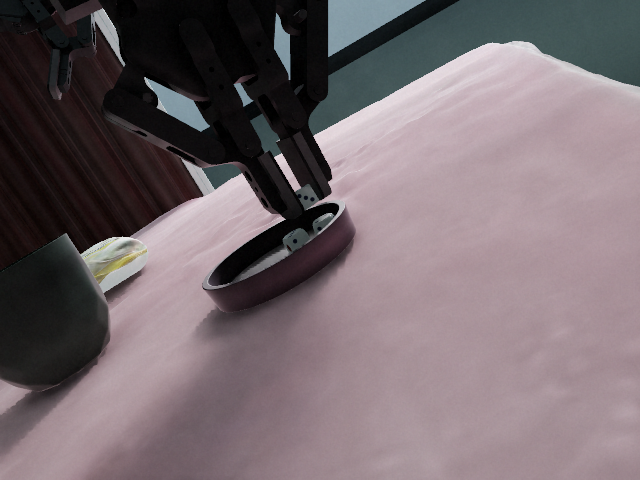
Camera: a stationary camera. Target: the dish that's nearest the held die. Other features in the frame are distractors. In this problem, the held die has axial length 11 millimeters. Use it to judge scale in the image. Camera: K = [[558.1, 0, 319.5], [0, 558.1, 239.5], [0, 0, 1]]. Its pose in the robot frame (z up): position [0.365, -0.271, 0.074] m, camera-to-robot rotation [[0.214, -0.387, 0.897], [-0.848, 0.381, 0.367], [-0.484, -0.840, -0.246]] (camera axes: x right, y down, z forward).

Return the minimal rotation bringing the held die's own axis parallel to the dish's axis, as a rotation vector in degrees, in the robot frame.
[5, -5, 0]
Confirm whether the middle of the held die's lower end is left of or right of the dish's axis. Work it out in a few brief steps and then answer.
Leading end at (311, 205), dish at (272, 242)
Gap along the axis ≈ 3.6 mm
Pushed straight in, it lands at (314, 211)
Its miss has a component of 51.3 px right
Scale that way ≈ 1.92 px/mm
Offset = 51.3 / 1.92 = 26.7 mm
Answer: Right
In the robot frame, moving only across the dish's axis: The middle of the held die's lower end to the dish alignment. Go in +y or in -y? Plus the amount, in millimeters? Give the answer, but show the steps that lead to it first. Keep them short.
Move right ≈ -26.8 mm, along [0.41, -0.91, 0.00]
Move away from the camera ≈ -14.8 mm, along [0.91, 0.41, 0.00]
y: -26.8 × -0.91 + -14.8 × 0.41 = 18.3 mm
Answer: 18.3 mm +y
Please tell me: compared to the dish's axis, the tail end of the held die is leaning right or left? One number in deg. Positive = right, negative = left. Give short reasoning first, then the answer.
Leading end at (311, 205)
10 mm back along its center line: (300, 189)
If it were straight, that would be at (301, 189)
The difference has a component of 0.8 px left
At about 1.88 px/mm, that's 0.8 / 1.88 = 0.4 mm
Its tail end leans asin(0.4 / 10) = 2° that way, so its leading end points right
Answer: -2
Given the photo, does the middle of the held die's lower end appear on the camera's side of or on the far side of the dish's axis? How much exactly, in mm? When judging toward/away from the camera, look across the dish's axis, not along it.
Unclear from this view: probably between 6.0 mm to the far side and 17.0 mm to the far side. I'd look again from closer, or from another side.
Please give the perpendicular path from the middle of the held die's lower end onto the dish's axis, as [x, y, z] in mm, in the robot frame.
[-24.3, 18.5, 0.0]
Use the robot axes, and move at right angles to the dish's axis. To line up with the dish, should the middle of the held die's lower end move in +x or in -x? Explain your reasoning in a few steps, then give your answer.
Move right ≈ -26.8 mm, along [0.41, -0.91, 0.00]
Move away from the camera ≈ -14.8 mm, along [0.91, 0.41, 0.00]
x: -26.8 × 0.41 + -14.8 × 0.91 = -24.5 mm
Answer: -x
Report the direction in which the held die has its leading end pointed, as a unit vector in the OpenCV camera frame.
[0.54, 0.83, 0.13]
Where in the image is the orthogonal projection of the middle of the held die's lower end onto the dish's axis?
(269, 236)
